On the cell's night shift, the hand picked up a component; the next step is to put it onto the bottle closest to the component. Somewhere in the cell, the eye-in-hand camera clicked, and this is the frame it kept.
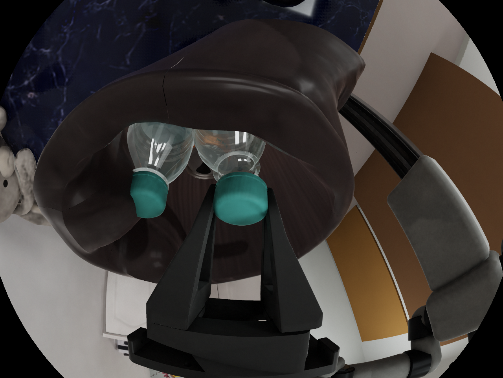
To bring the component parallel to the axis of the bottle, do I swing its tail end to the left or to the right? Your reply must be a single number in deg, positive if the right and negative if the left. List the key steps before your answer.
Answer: Leading end at (241, 190)
10 mm back along its center line: (240, 203)
If it were straight, that would be at (244, 203)
The difference has a component of 3.6 px to the left
At about 1.76 px/mm, that's 3.6 / 1.76 = 2.0 mm
Its tail end leans asin(2.0 / 10) = 12° that way, so its leading end points to the right
So: +12
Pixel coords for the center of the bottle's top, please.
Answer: (237, 171)
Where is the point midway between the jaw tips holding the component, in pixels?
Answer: (241, 189)
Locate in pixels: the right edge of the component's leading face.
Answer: (267, 188)
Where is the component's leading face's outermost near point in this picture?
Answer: (237, 171)
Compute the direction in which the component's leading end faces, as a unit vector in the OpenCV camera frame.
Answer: [0.01, -0.76, 0.65]
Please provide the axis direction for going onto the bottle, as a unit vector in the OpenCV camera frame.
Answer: [-0.20, -0.75, 0.63]
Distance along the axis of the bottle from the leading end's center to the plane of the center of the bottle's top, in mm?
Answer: 17.1 mm
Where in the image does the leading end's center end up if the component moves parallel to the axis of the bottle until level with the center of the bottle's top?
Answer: (237, 170)
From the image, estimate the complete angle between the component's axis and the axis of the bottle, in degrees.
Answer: 12°
